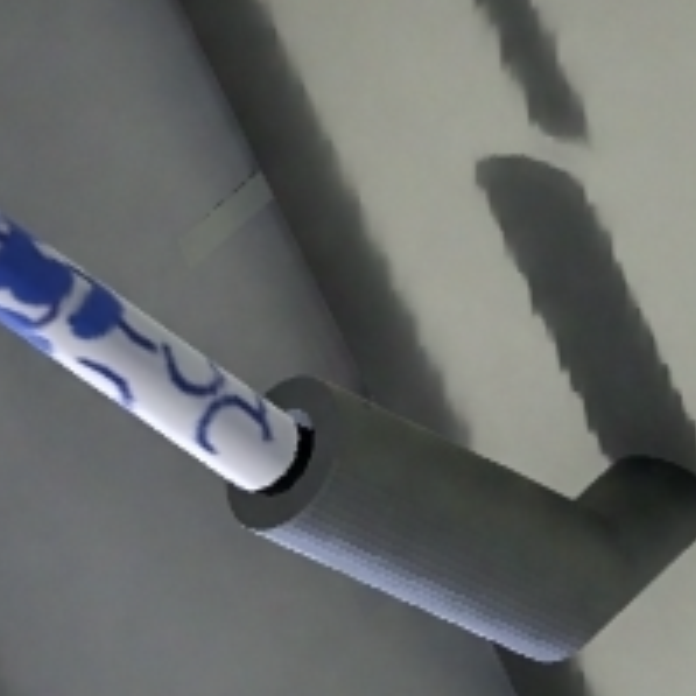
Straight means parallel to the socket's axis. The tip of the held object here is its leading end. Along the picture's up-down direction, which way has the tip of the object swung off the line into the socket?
Downward
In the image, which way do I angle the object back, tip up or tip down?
Tip up
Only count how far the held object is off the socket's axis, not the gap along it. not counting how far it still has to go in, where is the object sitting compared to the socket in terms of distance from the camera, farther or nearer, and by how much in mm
nearer, 7.9 mm
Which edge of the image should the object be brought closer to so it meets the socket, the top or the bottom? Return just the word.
top
